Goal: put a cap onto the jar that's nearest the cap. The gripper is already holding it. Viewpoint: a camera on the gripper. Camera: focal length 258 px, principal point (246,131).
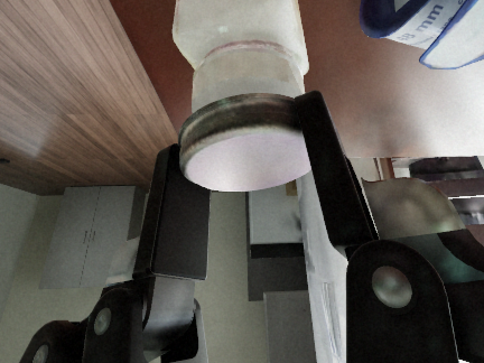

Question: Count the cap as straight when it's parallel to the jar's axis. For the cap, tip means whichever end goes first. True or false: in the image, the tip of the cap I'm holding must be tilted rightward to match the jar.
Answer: True
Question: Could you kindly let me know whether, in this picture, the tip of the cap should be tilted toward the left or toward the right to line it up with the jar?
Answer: The tip should be tilted toward the right.
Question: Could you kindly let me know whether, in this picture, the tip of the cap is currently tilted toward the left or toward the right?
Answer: The tip is tilted toward the left.
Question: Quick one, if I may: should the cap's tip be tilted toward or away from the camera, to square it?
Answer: Toward
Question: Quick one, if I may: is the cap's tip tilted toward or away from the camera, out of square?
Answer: Away
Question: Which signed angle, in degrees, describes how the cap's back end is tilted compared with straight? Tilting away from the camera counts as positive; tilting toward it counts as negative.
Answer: -7°
